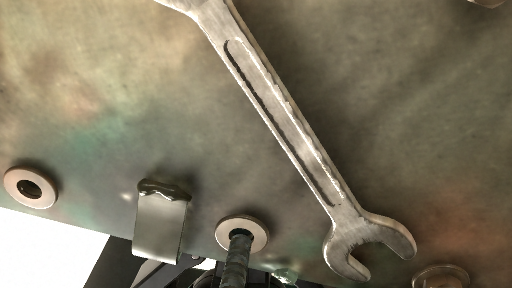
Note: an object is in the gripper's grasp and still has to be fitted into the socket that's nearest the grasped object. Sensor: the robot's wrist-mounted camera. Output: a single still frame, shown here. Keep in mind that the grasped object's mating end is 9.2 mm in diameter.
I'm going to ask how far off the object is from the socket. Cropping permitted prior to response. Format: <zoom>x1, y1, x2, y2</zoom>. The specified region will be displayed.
<zoom>190, 178, 300, 288</zoom>
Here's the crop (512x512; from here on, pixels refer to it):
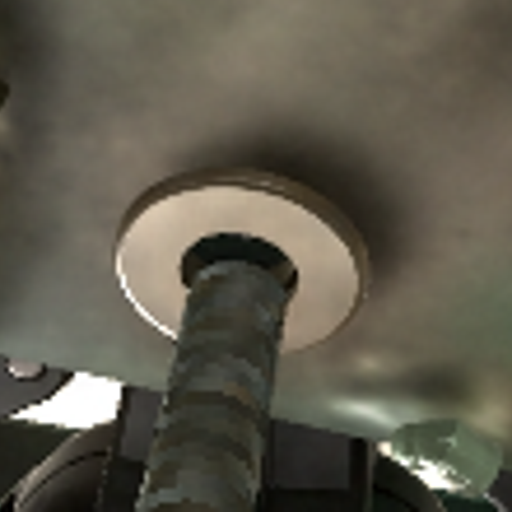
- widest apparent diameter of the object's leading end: 101 px
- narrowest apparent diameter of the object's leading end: 80 px
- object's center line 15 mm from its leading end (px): [215, 408]
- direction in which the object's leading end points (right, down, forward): [0.09, -0.42, 0.90]
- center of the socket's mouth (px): [239, 274]
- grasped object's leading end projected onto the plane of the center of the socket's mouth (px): [245, 258]
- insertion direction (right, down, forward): [0.12, -0.57, 0.82]
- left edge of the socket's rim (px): [179, 263]
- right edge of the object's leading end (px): [288, 306]
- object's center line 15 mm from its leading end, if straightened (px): [212, 430]
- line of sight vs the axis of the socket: 47 degrees
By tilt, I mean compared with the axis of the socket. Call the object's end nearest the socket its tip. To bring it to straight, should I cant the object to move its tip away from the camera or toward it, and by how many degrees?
Tip toward the camera, 10°
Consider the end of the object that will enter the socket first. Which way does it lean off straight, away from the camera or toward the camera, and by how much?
Away from the camera, 10°
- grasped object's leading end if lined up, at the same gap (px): [231, 313]
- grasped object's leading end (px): [237, 297]
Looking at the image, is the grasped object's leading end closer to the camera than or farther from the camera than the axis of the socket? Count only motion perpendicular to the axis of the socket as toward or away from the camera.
closer
